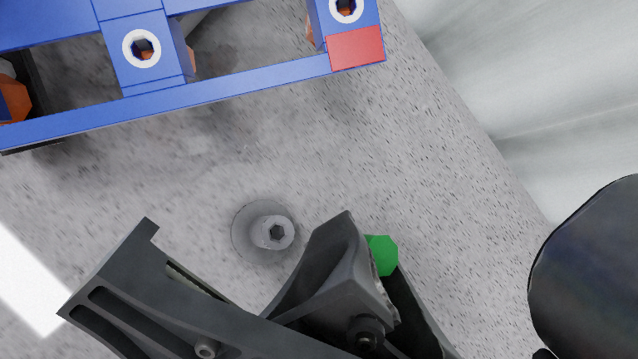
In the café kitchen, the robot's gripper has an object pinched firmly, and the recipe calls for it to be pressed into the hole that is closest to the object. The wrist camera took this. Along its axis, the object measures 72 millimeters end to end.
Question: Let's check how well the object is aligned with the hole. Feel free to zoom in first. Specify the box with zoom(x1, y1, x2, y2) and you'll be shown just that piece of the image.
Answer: zoom(240, 190, 340, 290)
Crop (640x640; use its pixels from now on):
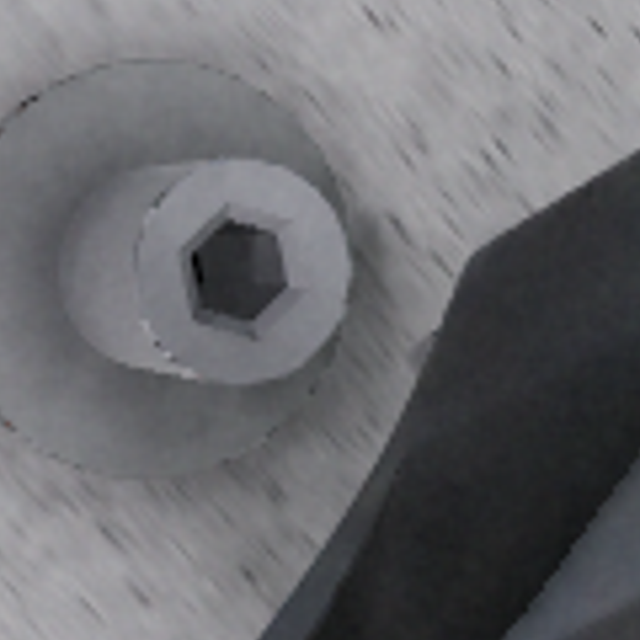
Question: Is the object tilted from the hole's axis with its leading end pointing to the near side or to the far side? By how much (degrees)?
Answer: Can't tell exactly from this view: somewhere between 19 deg to the near side and 42 deg to the far side. I'd look again from closer, or from another side.
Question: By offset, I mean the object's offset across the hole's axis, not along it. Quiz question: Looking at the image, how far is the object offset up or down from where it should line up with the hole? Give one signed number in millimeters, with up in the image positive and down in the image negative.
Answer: -6.5 mm
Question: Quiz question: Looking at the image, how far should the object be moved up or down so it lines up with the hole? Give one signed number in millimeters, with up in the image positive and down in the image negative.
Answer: +6.5 mm
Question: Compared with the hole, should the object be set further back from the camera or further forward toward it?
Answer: Further forward
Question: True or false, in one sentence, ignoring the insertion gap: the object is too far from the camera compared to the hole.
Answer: True, it is too far from the camera.
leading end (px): [422, 359]
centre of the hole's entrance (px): [243, 271]
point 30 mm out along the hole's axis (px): [342, 276]
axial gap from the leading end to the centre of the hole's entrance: 0.0258 m
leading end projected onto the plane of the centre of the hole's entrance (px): [329, 347]
